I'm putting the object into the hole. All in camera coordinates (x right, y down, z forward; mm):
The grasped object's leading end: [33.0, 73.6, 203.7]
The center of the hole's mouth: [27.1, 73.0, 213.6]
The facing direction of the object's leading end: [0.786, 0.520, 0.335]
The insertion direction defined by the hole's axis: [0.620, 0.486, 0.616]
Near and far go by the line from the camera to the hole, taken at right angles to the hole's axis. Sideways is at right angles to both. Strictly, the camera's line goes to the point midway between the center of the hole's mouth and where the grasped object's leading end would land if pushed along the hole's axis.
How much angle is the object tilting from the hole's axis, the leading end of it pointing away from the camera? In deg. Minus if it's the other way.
-19
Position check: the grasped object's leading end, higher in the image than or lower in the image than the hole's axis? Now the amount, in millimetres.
lower, 0.3 mm
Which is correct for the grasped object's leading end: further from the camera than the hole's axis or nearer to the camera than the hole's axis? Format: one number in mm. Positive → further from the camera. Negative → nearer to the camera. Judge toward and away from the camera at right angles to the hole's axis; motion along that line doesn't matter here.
-11.3
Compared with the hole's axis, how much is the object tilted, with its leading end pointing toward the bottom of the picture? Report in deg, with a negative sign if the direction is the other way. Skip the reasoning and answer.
1
